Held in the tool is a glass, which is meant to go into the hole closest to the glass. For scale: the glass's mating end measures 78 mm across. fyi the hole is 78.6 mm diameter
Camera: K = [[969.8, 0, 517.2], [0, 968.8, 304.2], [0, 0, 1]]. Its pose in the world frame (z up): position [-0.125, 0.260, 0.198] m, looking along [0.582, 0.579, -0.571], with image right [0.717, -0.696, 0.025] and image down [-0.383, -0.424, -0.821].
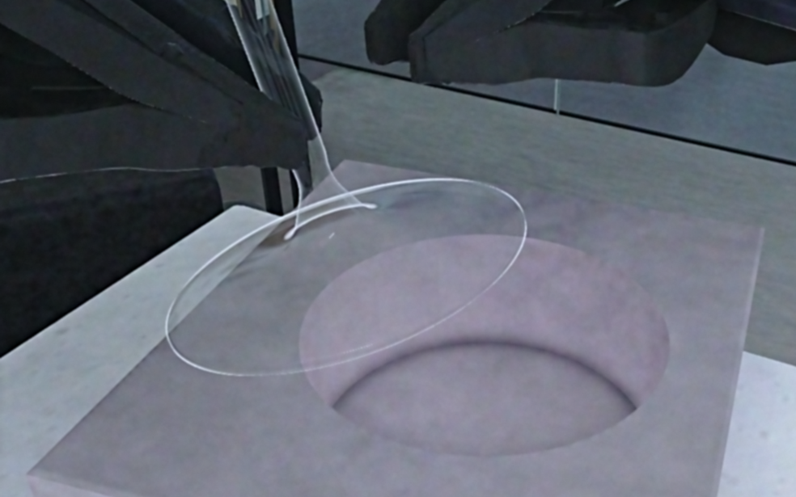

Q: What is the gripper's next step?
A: Tilt the glass's upper end 15 deg to the right and 6 deg toward the viewer, pivoting on its lower end. Move the glass 2.85 cm to the right and 0.90 cm toward the viewer. Then slide it straight in.
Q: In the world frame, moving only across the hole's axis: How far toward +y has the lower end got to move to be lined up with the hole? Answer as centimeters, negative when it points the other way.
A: -2.46
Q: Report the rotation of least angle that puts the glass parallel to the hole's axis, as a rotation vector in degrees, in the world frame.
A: [13, 8, 0]
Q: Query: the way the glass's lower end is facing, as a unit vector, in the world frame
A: [0.14, -0.23, -0.96]
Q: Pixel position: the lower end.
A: (349, 270)
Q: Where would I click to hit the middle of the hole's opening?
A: (485, 328)
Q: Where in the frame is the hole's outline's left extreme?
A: (299, 336)
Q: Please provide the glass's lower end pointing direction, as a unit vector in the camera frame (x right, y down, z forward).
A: [0.24, 0.83, 0.50]
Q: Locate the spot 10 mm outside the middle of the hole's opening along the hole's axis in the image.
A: (485, 289)
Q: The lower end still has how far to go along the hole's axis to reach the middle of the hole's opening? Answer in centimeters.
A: 1.02 cm
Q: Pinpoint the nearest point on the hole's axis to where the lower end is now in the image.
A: (485, 288)
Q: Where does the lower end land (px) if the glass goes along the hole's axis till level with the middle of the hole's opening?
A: (352, 309)
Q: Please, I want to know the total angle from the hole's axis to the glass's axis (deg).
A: 16 deg
